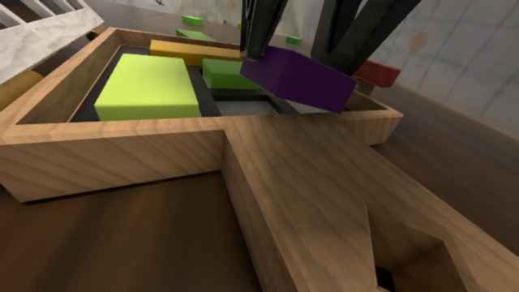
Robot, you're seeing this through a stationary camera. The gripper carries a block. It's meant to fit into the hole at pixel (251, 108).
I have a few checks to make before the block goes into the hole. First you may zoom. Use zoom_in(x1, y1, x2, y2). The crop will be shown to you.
zoom_in(160, 0, 420, 260)
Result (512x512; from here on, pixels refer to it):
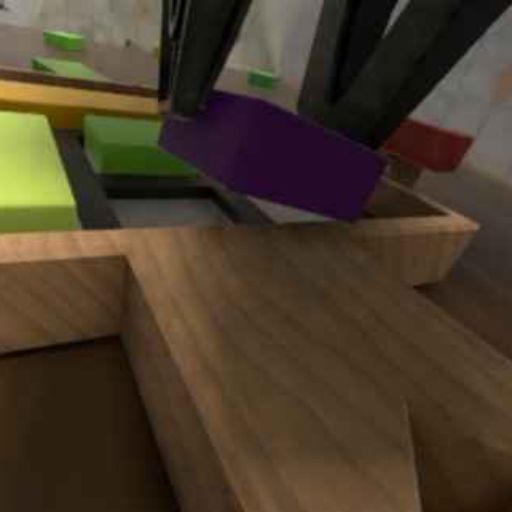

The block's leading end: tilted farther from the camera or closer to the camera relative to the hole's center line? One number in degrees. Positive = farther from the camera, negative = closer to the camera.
-12

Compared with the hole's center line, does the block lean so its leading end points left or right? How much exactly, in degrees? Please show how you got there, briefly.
Leading end at (250, 184)
10 mm back along its center line: (274, 124)
If it were straight, that would be at (267, 123)
The difference has a component of 7.9 px right
At about 6.18 px/mm, that's 7.9 / 6.18 = 1.3 mm
Its back end leans asin(1.3 / 10) = 7° that way, so its leading end points left
Answer: 7° left

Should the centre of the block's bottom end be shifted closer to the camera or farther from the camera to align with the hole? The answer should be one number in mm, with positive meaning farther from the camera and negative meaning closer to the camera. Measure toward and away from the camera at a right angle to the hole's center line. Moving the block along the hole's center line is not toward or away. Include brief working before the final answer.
Leading end at (250, 184), hole at (181, 212)
Gap along the axis ≈ 13.5 mm
Pushed straight in, it lands at (232, 249)
Its miss has a component of 24.8 px closer to the camera
Scale that way ≈ 2.17 px/mm
Offset = 24.8 / 2.17 = 11.4 mm
Answer: 11.4

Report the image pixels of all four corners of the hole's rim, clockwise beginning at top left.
(100, 185), (212, 186), (271, 243), (134, 253)

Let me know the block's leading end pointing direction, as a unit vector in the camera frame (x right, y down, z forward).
[-0.32, 0.86, 0.40]
